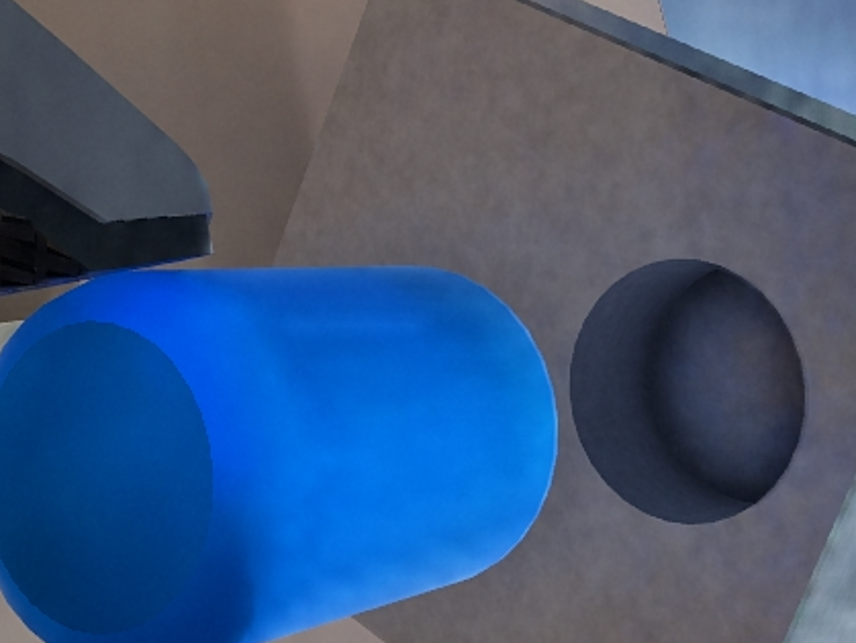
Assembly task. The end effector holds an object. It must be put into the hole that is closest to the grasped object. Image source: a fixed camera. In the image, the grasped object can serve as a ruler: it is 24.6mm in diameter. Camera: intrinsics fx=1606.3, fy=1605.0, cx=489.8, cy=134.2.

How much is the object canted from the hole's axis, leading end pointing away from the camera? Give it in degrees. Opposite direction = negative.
4
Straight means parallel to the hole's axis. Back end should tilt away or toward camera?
away
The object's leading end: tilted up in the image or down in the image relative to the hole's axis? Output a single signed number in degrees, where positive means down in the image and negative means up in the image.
-1
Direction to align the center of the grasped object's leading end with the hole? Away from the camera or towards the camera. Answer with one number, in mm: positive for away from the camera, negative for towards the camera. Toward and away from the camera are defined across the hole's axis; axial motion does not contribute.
-3
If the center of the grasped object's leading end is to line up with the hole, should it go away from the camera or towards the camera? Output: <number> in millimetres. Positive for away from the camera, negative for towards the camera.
-3
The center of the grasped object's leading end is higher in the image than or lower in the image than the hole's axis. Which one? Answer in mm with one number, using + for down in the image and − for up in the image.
0
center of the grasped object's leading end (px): (418, 423)
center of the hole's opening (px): (681, 390)
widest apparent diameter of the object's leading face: 320 px
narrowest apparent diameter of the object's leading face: 266 px
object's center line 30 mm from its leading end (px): (161, 465)
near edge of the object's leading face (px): (557, 407)
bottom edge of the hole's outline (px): (699, 524)
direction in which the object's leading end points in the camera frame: [0.49, 0.07, 0.87]
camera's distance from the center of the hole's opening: 15.8 cm
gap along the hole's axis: 38 mm
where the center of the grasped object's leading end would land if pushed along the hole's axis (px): (650, 396)
